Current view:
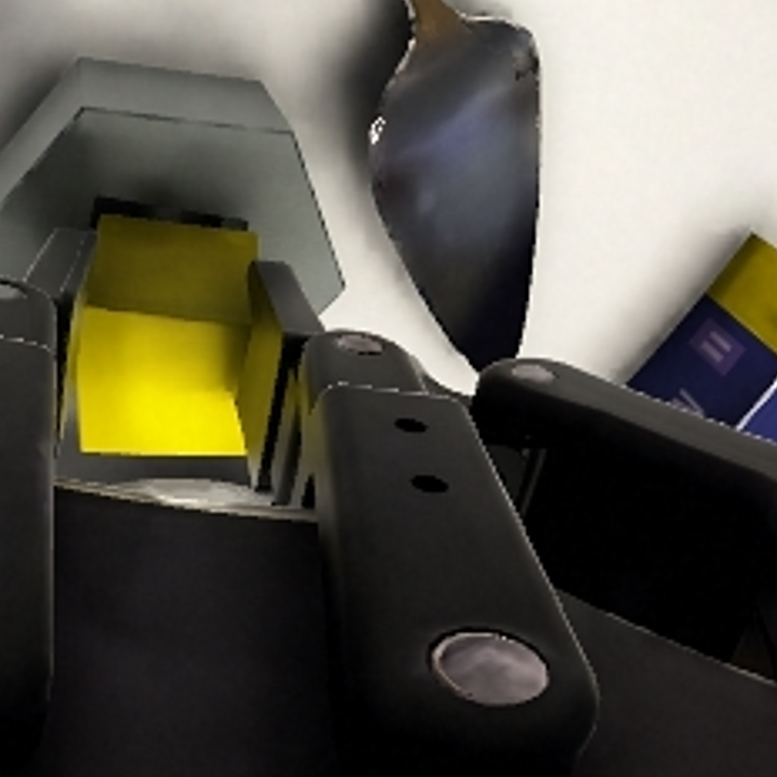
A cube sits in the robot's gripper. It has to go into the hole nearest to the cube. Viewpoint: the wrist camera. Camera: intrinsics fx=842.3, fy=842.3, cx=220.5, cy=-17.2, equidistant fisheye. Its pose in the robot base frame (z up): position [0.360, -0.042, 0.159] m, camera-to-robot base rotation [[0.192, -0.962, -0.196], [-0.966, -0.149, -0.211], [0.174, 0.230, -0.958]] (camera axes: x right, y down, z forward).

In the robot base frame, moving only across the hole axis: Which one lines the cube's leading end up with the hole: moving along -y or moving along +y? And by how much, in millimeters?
+y, 3 mm

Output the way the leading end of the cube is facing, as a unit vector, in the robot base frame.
[0.03, -0.21, -0.98]

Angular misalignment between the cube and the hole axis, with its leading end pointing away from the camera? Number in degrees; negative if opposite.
3

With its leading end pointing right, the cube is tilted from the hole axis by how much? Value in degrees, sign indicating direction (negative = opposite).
12

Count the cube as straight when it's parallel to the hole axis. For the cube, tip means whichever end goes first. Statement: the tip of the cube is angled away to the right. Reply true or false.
true

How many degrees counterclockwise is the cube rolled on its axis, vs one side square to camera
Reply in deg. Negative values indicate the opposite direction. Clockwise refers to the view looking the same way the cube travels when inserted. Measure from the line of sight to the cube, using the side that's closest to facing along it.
6

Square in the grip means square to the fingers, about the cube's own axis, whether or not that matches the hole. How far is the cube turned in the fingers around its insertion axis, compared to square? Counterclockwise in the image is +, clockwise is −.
8°

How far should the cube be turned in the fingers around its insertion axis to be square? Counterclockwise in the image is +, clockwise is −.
-8°

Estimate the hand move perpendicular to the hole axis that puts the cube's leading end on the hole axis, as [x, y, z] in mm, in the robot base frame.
[0.0, 3.0, 0.0]

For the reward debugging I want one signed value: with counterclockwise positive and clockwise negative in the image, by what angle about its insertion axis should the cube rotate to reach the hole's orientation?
-9°

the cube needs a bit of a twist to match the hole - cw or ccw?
cw

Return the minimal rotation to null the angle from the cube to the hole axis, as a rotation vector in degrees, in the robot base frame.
[12, 2, 0]

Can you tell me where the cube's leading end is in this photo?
[178, 290]

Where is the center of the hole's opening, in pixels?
[159, 278]

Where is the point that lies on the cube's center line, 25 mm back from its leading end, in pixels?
[165, 376]

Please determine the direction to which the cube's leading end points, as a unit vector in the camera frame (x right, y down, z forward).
[0.04, -0.22, 0.97]

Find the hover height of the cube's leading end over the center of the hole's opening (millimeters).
4 mm

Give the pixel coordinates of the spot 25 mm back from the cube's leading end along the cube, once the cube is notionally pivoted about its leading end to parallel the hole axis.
[199, 377]

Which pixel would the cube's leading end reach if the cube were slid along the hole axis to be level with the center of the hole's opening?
[175, 280]
